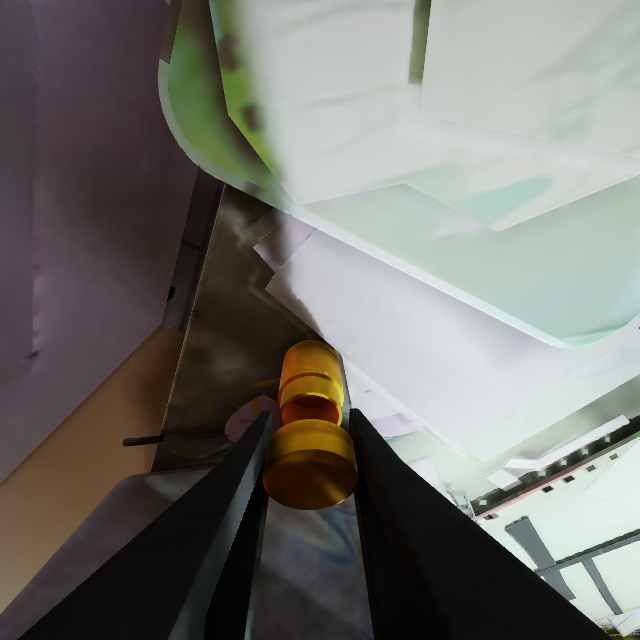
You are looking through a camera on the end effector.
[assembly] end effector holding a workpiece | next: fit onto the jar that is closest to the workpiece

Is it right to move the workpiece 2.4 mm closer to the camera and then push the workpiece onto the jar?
Not yet. That move goes the wrong way. Move the workpiece 2.4 mm farther from the camera. Then slide it straight on.
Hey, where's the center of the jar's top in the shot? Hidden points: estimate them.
(310, 417)
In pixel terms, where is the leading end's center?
(310, 451)
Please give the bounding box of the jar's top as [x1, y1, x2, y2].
[278, 392, 342, 439]
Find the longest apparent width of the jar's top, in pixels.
63 px
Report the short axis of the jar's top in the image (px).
47 px
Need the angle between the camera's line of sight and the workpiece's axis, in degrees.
51°
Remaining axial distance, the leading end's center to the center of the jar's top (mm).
17.4 mm
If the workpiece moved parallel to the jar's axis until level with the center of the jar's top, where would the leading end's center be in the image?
(311, 412)
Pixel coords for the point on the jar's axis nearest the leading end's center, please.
(309, 456)
